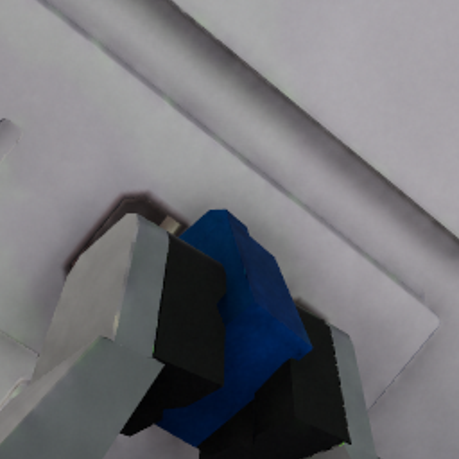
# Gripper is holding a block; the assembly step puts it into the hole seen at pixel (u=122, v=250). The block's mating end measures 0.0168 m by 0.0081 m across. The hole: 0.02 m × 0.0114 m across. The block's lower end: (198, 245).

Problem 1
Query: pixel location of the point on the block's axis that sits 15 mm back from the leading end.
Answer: (211, 310)
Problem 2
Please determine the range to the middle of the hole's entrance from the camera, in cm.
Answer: 9.2 cm
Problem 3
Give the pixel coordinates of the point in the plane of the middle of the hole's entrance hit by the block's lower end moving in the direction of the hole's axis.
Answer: (196, 236)
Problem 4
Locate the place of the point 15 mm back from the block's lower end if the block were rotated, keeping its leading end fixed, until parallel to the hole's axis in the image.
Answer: (207, 294)
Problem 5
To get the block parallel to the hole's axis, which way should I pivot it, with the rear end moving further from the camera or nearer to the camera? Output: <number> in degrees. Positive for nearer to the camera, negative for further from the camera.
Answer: 11.0
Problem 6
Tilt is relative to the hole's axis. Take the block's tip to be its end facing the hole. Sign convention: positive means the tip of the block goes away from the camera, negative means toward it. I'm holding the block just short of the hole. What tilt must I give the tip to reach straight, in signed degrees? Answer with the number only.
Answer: 11.0
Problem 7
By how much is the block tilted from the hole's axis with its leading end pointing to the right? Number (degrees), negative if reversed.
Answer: -2.3
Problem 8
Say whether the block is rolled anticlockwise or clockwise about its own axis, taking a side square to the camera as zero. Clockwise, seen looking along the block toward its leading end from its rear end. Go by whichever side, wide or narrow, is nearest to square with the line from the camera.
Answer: Anticlockwise
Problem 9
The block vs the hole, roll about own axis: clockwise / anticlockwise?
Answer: Clockwise
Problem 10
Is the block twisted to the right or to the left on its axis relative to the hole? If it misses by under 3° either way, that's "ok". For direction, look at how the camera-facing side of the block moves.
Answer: Right
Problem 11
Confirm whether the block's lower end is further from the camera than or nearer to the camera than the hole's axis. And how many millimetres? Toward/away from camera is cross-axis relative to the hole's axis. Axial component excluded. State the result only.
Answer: 1.8 mm nearer
